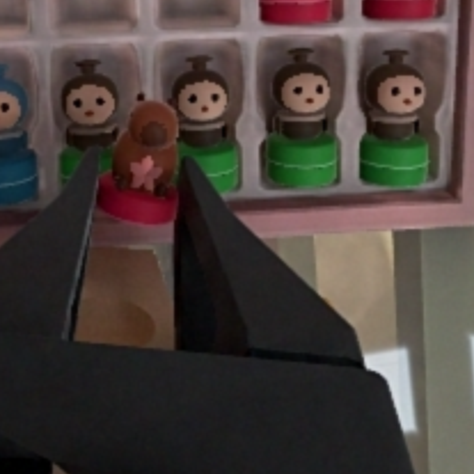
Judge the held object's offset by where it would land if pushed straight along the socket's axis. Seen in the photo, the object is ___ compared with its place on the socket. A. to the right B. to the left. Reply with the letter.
A

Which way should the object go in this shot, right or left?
It should go left.

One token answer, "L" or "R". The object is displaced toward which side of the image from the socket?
R

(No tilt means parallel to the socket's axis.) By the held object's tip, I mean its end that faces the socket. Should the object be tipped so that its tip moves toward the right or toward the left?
Its tip should move toward the right.

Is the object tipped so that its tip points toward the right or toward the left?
Its tip points toward the left.

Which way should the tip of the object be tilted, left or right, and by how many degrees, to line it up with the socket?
Right, 4 degrees

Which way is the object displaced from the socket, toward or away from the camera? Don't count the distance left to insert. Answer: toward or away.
toward
